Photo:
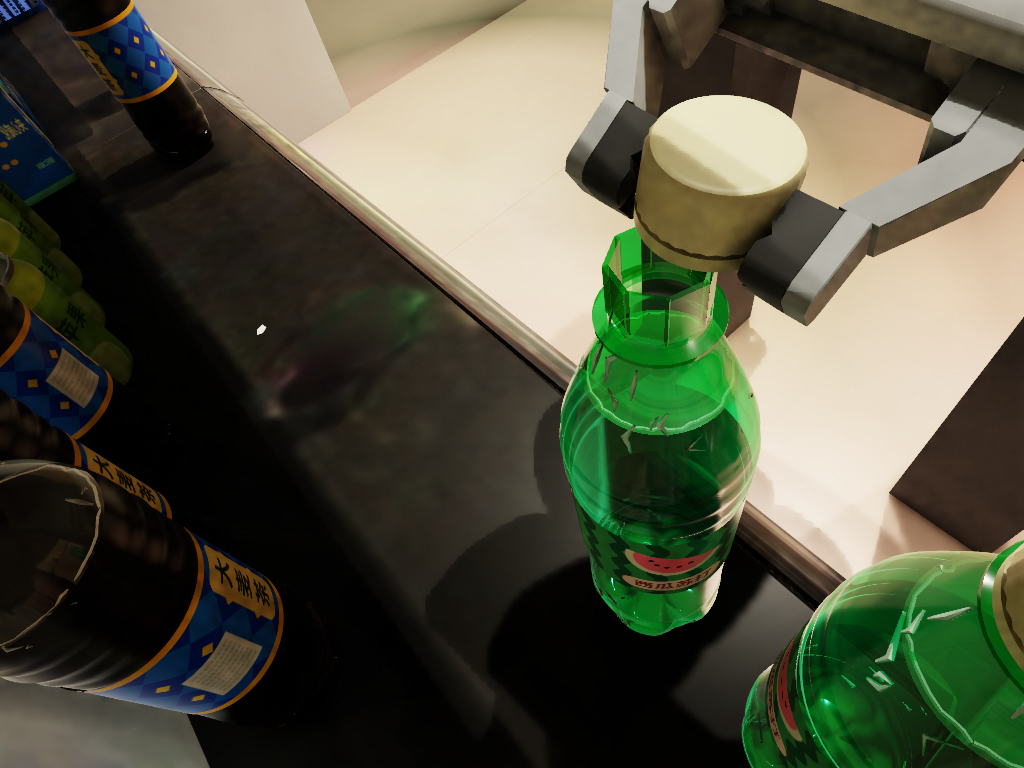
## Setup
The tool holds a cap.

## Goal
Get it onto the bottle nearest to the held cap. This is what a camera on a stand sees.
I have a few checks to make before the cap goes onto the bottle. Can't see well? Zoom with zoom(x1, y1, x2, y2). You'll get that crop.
zoom(490, 60, 850, 420)
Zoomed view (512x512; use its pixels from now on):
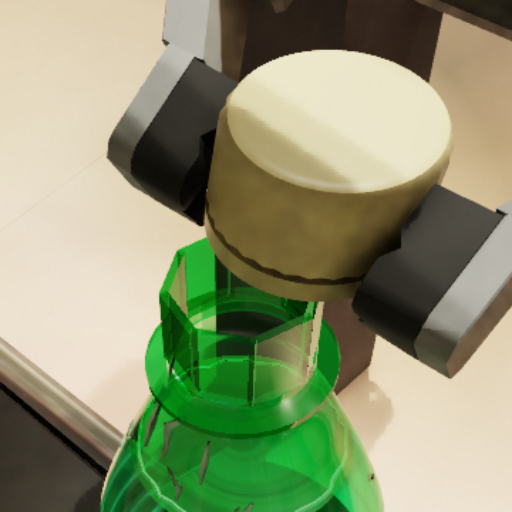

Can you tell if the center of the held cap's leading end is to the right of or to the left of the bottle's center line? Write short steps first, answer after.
Lower end at [308, 223], bottle at [242, 282]
Gap along the axis ≈ 7.4 mm
Pushed straight on, it lands at [305, 260]
Its miss has a component of 60.8 px to the right
Scale that way ≈ 6.71 px/mm
Offset = 60.8 / 6.71 = 9.1 mm
=> Right

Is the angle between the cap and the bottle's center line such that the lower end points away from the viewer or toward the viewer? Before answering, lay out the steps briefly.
If it were straight, the cap would be seen about 48° from end-on
It's seen about 47° from end-on
Its top leans 48 - 47 = 1° toward the viewer, so its lower end points away from the viewer
=> Away

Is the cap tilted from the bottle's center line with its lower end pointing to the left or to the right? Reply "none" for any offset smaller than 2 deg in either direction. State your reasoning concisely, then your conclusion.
Lower end at [308, 223]
10 mm back along its center line: [323, 169]
If it were straight, that would be at [314, 167]
The difference has a component of 9.2 px to the right
At about 7.59 px/mm, that's 9.2 / 7.59 = 1.2 mm
Its top leans asin(1.2 / 10) = 7° that way, so its lower end points to the left
=> Left

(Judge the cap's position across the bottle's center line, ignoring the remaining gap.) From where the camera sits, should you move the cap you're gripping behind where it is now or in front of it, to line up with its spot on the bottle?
In front

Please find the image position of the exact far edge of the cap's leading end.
[311, 152]

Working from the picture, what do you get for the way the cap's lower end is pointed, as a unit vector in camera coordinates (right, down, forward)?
[0.07, 0.51, 0.86]

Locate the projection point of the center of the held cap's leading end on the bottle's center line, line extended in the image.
[243, 246]
